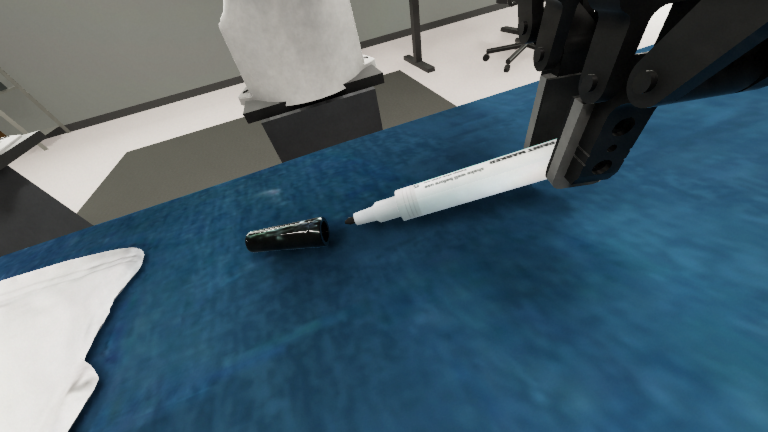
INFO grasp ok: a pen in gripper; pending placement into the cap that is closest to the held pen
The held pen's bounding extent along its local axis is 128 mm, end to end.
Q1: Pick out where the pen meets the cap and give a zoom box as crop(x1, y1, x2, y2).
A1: crop(290, 160, 400, 270)
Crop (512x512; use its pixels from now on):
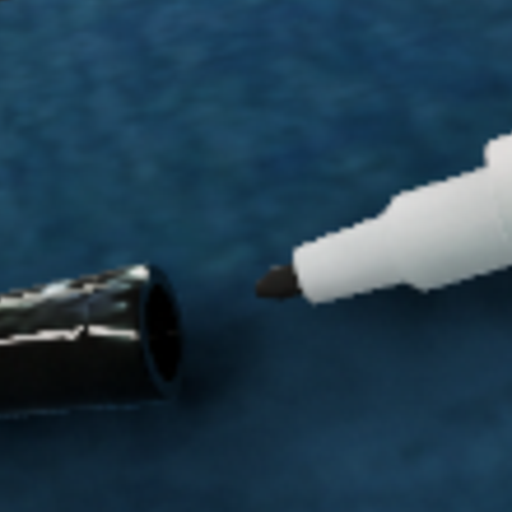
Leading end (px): (256, 290)
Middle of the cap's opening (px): (163, 332)
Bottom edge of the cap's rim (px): (170, 381)
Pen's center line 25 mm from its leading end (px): (456, 229)
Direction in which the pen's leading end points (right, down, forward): [-0.93, 0.28, 0.22]
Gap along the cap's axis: 12 mm
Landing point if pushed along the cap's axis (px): (160, 305)
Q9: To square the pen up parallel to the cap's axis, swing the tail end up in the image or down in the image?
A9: Down
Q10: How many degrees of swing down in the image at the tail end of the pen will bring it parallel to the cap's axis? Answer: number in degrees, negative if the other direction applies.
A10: 8
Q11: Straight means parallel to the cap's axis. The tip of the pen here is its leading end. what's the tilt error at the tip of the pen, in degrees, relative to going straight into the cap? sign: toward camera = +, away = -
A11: -8°
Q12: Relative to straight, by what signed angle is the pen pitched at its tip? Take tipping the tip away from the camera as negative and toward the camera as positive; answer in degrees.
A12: -8°
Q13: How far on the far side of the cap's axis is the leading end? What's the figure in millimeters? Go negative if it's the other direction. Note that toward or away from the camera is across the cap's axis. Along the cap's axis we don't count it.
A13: 0
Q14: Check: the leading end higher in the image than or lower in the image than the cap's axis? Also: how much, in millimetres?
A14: Higher, 3 mm
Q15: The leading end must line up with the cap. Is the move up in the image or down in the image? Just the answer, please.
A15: Down
